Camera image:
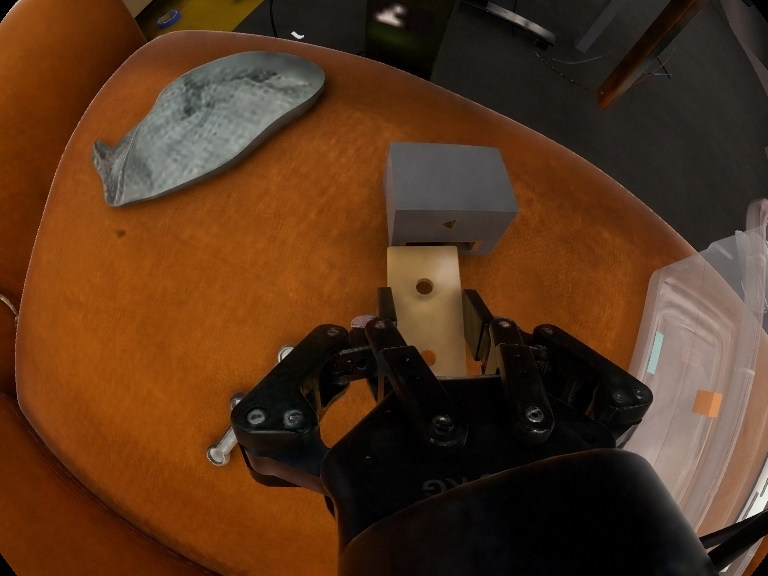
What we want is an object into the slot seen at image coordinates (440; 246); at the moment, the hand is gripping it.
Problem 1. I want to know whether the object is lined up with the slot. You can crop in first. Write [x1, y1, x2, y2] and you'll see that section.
[340, 180, 540, 380]
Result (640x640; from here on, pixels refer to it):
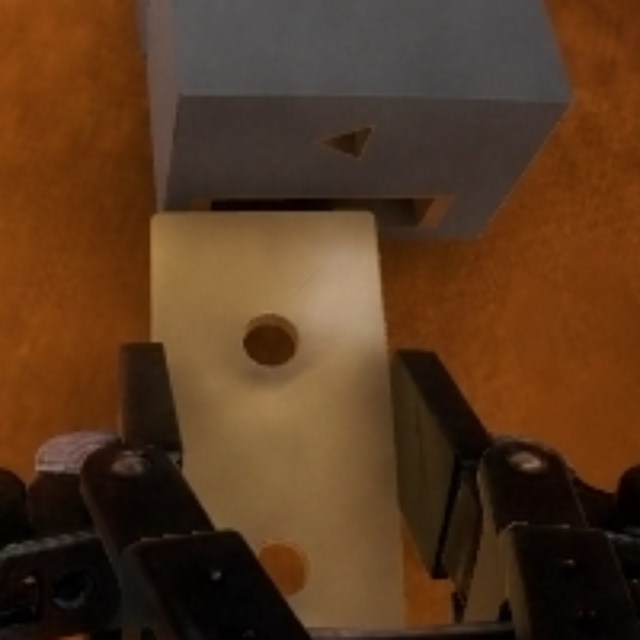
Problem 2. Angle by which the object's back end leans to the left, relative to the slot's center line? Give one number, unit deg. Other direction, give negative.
3
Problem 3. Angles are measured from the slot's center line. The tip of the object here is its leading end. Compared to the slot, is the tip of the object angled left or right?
Right.
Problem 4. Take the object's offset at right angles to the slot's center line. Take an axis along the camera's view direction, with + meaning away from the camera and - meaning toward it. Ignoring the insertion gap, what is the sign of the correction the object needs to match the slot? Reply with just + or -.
+
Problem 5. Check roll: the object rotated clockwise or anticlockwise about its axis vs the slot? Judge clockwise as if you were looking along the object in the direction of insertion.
anticlockwise
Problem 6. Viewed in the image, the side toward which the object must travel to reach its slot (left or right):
Right
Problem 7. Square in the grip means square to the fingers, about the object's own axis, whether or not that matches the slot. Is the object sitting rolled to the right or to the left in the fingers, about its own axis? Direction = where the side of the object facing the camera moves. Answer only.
left
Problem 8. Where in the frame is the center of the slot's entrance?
(320, 213)
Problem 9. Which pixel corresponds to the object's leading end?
(262, 222)
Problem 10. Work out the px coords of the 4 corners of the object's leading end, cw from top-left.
(150, 211), (374, 209), (366, 233), (152, 235)
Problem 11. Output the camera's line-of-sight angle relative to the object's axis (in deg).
63
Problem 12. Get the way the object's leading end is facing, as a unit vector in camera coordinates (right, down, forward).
[0.00, -0.94, 0.35]
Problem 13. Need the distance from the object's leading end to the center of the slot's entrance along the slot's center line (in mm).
1.6
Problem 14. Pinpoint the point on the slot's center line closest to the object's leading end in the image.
(321, 220)
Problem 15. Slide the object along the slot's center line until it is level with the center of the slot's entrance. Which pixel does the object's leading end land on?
(261, 214)
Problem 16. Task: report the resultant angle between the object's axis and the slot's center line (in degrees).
3
